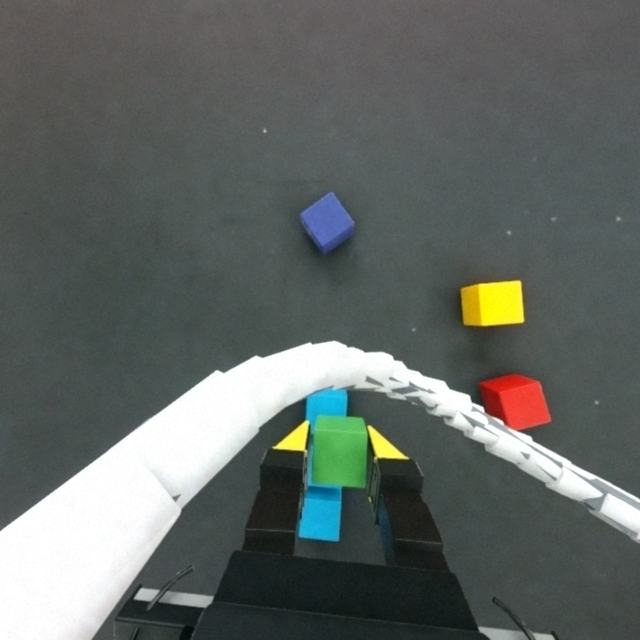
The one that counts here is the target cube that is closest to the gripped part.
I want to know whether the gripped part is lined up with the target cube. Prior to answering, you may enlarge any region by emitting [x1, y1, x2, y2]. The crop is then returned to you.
[280, 370, 410, 500]
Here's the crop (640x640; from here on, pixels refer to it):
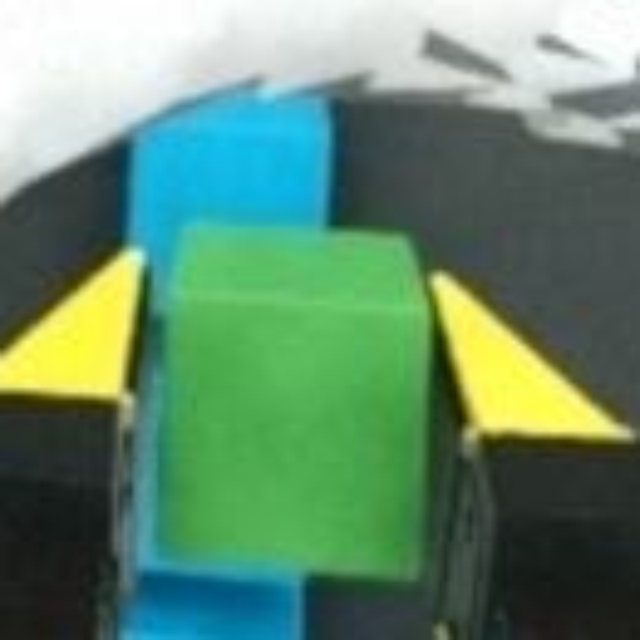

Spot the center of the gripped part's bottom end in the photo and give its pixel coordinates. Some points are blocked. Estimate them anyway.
[290, 341]

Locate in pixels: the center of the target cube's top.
[226, 224]

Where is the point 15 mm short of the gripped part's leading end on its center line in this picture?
[291, 384]

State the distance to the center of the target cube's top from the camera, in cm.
22.6 cm

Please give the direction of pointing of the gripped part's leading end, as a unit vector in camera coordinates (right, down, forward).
[0.06, 0.06, 1.00]

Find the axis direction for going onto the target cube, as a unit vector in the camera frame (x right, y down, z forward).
[0.06, -0.01, 1.00]

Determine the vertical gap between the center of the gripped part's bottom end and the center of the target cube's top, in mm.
26.8

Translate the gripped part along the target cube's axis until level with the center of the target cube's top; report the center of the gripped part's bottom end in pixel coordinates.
[289, 266]

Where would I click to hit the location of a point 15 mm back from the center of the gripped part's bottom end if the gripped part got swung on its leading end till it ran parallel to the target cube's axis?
[291, 393]

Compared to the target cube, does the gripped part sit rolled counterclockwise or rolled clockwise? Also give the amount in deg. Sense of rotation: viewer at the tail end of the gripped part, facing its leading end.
1 degree counterclockwise

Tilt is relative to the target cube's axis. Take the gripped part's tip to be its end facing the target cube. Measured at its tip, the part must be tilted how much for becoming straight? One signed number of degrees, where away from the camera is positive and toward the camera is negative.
-4°

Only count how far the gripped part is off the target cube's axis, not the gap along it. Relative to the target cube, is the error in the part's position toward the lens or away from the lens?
Away from the lens

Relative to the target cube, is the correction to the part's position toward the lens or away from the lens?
Toward the lens

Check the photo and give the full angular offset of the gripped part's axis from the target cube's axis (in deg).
4
